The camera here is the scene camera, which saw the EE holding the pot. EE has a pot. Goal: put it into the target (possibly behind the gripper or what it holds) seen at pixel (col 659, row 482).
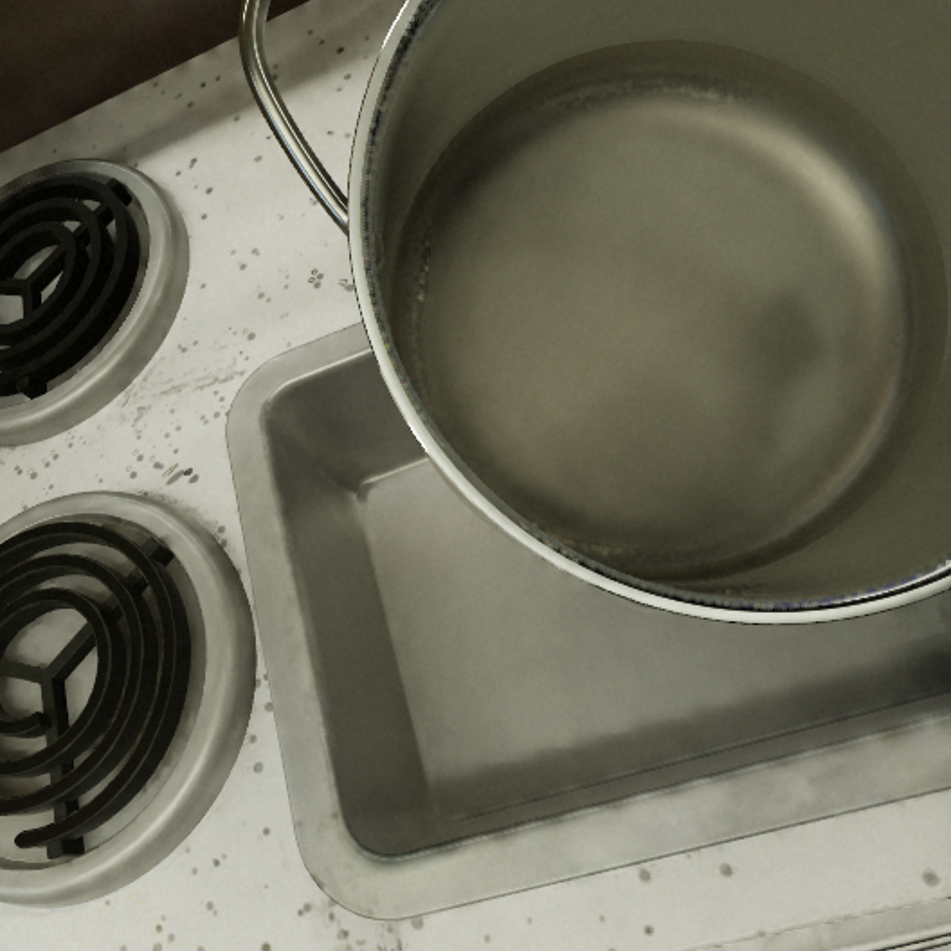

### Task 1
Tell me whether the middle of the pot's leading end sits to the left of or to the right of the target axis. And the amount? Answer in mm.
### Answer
6.5 mm left
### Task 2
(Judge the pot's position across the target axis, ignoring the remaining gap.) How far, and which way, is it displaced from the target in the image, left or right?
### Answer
6.5 mm left
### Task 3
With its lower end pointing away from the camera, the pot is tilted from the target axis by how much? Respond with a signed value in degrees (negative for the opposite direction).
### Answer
+15
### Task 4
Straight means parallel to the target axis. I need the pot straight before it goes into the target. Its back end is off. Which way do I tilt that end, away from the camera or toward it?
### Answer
Away from the camera.
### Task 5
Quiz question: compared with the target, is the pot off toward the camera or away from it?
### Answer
Away from it
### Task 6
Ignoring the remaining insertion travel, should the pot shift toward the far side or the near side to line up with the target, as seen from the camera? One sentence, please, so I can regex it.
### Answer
It should shift toward the near side.
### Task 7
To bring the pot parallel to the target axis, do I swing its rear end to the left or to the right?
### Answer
left
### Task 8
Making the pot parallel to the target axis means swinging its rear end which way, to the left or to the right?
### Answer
left
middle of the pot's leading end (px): (642, 330)
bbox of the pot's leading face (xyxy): [420, 114, 868, 552]
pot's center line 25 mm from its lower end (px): (682, 290)
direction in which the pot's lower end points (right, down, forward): [0.03, 0.05, 1.00]
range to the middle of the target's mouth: 23.3 cm
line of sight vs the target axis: 23 deg
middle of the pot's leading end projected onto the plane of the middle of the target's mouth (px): (638, 432)
